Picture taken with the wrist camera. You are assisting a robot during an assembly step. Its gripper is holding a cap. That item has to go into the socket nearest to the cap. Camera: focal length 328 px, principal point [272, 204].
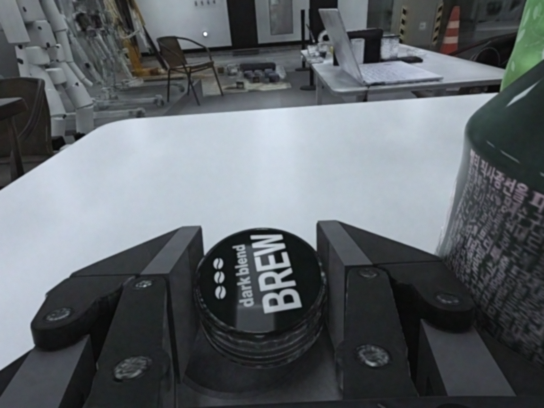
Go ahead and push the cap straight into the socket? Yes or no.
No. Tilt the cap's top 13 degrees away from the viewer, pivoting on its lower end. Shift the cap 0.0073 m to the left. Then guide it straight in.
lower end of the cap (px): [262, 307]
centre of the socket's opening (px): [242, 325]
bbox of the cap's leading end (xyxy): [201, 259, 324, 370]
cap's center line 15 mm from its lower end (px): [260, 279]
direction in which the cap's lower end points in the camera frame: [0.03, 0.74, 0.67]
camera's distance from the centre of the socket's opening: 11.5 cm
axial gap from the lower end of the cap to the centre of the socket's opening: 0.0082 m
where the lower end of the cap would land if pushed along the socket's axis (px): [264, 325]
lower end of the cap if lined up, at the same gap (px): [239, 307]
